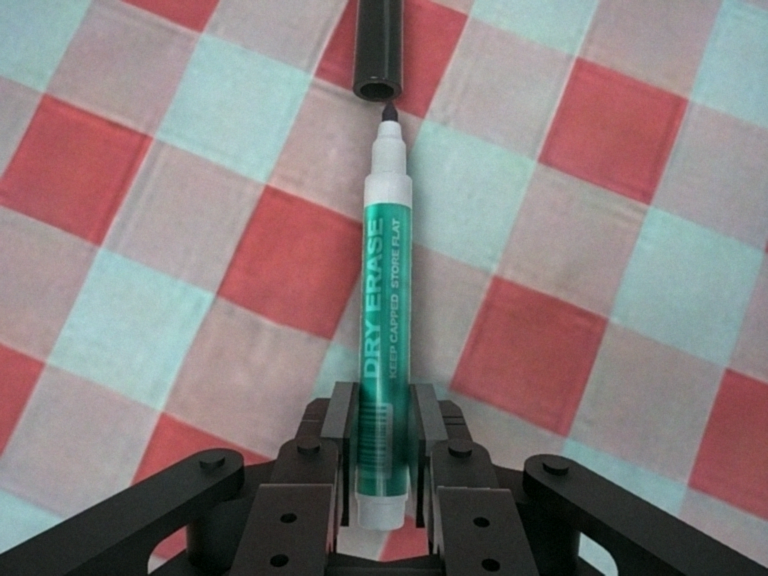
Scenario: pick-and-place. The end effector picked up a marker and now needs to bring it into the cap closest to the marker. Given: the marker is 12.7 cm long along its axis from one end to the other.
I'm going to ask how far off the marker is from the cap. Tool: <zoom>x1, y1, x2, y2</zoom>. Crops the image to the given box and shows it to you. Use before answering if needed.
<zoom>310, 50, 450, 190</zoom>
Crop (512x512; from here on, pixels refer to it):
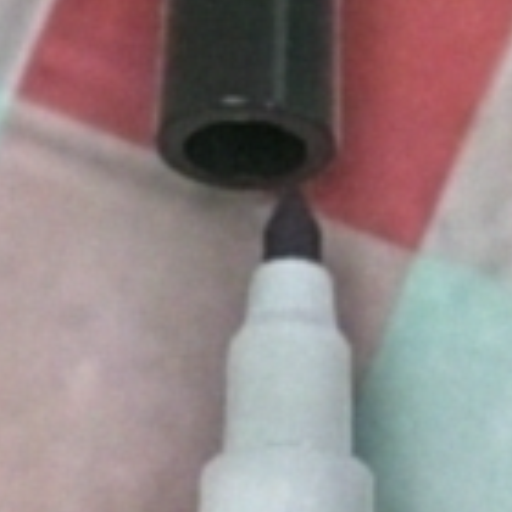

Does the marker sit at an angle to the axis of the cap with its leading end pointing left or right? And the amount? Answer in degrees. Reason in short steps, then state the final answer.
Leading end at [293, 189]
20 mm back along its center line: [288, 405]
If it were straight, that would be at [284, 411]
The difference has a component of 3.2 px right
At about 11.62 px/mm, that's 3.2 / 11.62 = 0.3 mm
Its tail end leans asin(0.3 / 20) = 1° that way, so its leading end points left
=> Left, 1 degree

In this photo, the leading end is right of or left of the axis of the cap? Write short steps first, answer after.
Leading end at [293, 189], cap at [245, 151]
Gap along the axis ≈ 4.2 mm
Pushed straight in, it lands at [295, 143]
Its miss has a component of 48.9 px right
Scale that way ≈ 11.35 px/mm
Offset = 48.9 / 11.35 = 4.3 mm
=> Right

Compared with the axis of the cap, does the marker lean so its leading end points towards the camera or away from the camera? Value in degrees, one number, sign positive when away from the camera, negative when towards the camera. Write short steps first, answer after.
If it were straight, the marker would be seen about 65° from end-on
It's seen about 61° from end-on
Its tail end leans 65 - 61 = 4° towards the camera, so its leading end points away from the camera
=> 4

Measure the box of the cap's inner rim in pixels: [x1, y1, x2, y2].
[184, 120, 306, 179]

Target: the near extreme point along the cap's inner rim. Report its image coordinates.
[246, 120]

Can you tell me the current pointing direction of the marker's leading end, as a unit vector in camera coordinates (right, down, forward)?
[0.02, -0.99, 0.17]

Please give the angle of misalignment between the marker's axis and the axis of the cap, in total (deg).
4 degrees
